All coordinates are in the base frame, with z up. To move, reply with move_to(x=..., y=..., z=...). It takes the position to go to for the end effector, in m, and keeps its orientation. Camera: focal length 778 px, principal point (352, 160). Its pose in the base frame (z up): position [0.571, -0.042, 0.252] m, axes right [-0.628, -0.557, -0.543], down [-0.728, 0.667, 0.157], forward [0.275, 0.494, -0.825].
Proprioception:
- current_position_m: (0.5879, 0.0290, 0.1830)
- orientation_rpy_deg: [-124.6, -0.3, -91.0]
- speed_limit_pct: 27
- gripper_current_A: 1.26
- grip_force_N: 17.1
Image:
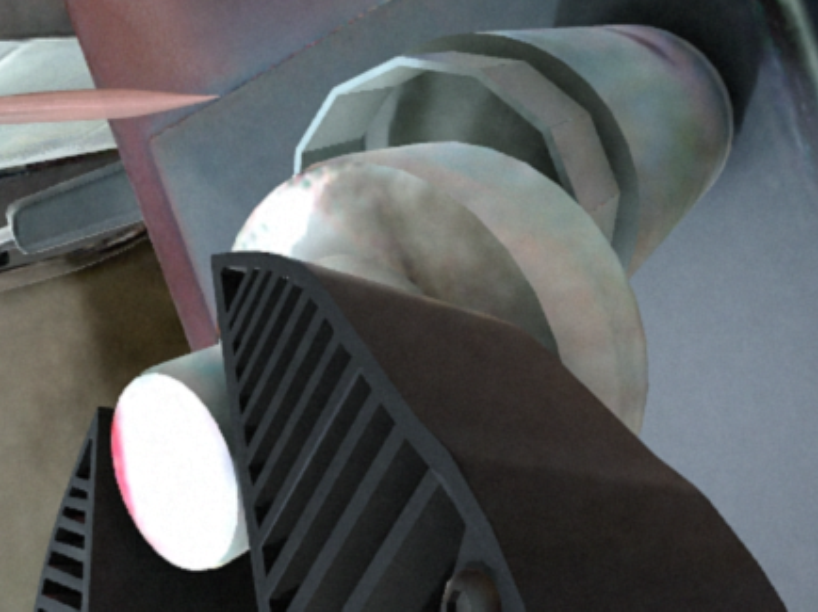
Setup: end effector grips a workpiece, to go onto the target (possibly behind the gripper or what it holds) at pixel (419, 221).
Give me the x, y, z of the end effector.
(0.5879, 0.0290, 0.1830)

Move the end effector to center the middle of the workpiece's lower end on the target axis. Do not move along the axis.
move_to(x=0.6053, y=0.0233, z=0.1830)
